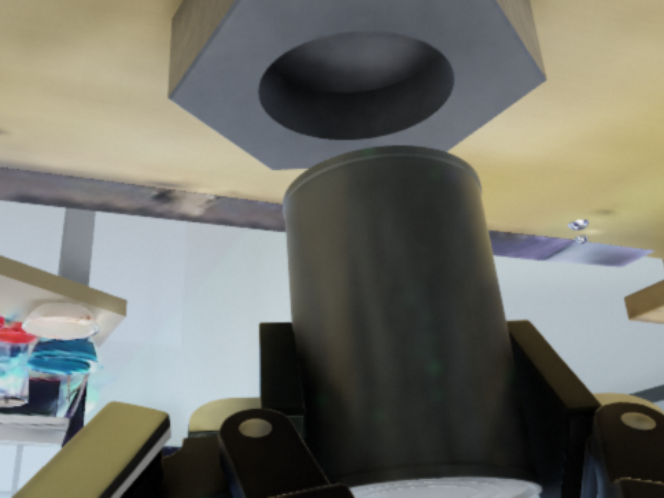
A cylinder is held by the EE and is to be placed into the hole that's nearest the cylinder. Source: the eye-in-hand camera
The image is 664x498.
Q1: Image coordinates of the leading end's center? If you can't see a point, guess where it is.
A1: [380, 199]
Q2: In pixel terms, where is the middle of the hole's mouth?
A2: [355, 91]
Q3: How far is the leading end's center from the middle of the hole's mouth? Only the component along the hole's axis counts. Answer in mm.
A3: 26.4 mm
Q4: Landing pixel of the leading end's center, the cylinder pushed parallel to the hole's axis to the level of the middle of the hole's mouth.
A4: [371, 97]
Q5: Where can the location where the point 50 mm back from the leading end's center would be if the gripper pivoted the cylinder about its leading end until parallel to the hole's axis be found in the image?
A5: [401, 438]
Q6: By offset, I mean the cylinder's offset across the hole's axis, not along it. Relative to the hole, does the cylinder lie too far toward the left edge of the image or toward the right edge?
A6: It lies too far toward the right edge.
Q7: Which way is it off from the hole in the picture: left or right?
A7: Right
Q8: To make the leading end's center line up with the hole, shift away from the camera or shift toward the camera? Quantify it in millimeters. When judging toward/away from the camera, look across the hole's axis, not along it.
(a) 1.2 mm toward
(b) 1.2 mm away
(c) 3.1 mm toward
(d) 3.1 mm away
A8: c
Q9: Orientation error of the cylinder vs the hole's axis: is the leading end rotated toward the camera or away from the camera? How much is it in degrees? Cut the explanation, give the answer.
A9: away, 3.5 degrees
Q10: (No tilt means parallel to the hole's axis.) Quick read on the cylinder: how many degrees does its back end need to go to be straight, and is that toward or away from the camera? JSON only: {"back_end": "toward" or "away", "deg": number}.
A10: {"back_end": "away", "deg": 3.5}
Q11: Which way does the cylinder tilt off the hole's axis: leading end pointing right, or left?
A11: left
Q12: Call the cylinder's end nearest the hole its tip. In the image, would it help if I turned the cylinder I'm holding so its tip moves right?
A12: Yes
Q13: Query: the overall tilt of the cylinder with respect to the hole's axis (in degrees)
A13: 4.0 degrees
